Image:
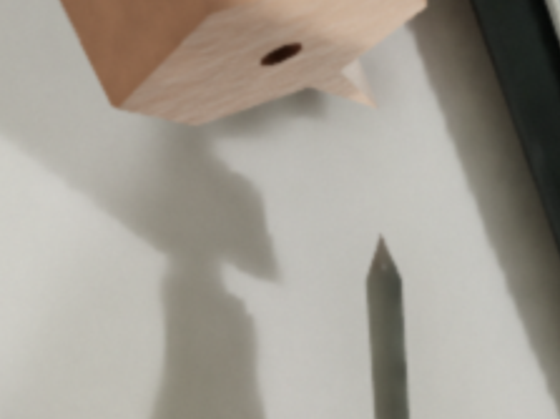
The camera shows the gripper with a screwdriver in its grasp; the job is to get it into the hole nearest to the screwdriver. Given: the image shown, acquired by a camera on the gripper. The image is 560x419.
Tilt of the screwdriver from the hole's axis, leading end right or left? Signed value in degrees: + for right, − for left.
20.6
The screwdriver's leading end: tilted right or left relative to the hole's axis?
right
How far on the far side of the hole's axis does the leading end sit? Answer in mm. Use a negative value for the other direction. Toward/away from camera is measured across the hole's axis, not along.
2
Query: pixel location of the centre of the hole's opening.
(281, 54)
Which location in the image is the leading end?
(380, 232)
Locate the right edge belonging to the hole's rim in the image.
(302, 45)
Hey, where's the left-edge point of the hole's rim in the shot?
(260, 64)
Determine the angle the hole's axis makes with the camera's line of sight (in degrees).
74.1
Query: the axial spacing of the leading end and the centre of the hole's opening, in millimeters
27
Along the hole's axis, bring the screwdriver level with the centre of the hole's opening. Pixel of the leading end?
(303, 50)
